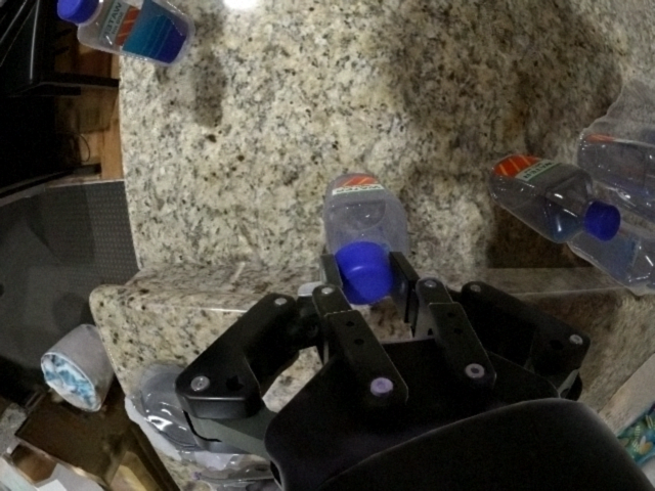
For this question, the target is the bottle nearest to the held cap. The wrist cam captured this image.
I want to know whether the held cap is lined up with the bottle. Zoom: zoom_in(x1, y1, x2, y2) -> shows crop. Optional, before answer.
zoom_in(290, 150, 440, 300)
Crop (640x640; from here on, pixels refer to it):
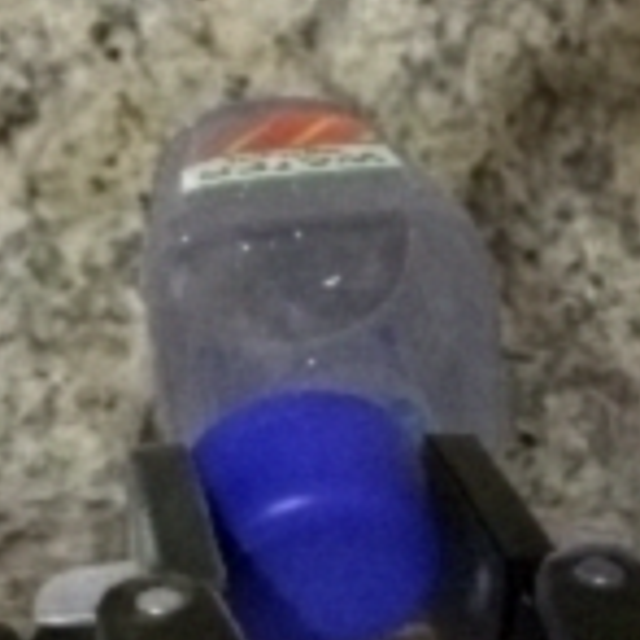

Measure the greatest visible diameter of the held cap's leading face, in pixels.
247 px

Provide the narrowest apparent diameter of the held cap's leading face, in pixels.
174 px

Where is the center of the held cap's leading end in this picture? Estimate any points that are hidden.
[297, 482]

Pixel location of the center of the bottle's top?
[367, 472]

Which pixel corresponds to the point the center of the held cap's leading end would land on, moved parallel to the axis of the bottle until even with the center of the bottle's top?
[279, 391]

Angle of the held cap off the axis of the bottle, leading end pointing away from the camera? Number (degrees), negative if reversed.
-21

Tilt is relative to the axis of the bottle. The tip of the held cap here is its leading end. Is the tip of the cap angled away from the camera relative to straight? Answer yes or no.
no

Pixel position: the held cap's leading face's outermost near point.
[270, 393]

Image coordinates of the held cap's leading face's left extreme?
[178, 513]

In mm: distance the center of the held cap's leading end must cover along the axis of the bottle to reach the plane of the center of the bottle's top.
32.7 mm

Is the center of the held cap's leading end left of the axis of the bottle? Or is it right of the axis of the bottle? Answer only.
left

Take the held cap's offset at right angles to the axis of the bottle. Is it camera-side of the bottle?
Yes.

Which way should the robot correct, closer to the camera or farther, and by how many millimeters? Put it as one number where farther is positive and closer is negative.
+16.2 mm
